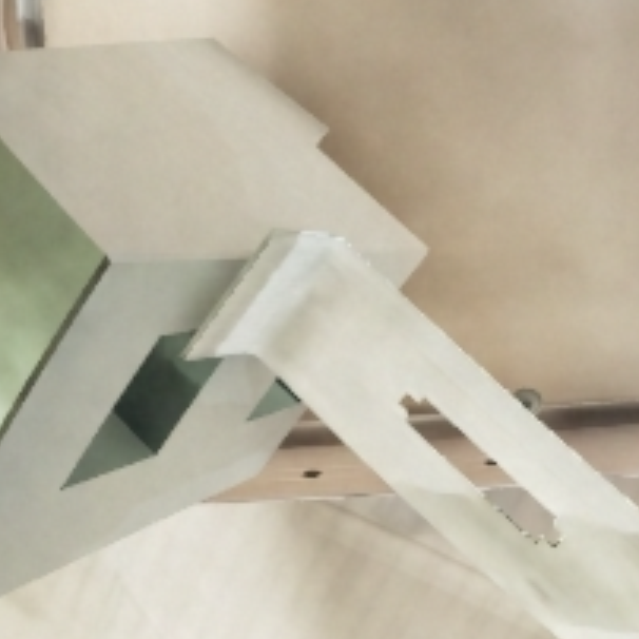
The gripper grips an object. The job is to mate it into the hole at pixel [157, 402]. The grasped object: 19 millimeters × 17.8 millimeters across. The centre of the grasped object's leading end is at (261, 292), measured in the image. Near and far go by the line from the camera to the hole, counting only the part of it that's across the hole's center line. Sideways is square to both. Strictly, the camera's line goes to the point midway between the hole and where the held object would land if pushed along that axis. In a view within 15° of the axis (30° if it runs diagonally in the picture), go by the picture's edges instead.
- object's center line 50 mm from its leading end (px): (572, 585)
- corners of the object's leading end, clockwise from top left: (272, 228), (338, 233), (252, 346), (179, 356)
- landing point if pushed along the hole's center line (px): (249, 281)
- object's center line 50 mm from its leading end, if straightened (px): (579, 575)

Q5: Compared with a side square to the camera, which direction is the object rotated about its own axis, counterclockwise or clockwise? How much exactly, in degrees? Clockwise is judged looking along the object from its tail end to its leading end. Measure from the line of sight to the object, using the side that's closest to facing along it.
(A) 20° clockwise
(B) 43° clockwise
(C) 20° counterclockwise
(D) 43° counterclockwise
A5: C

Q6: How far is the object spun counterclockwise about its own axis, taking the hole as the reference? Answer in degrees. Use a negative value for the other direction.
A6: 1

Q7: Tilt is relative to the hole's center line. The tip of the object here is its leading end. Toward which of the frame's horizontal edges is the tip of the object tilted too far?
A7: Toward the top edge

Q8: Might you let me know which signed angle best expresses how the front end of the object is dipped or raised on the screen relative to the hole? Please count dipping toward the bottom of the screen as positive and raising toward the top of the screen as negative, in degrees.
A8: -2°

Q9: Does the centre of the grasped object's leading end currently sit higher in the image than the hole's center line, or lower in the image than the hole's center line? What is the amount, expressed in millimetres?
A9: higher, 19 mm

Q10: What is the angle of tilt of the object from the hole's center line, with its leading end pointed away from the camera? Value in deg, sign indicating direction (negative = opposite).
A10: 3
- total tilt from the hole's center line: 3°
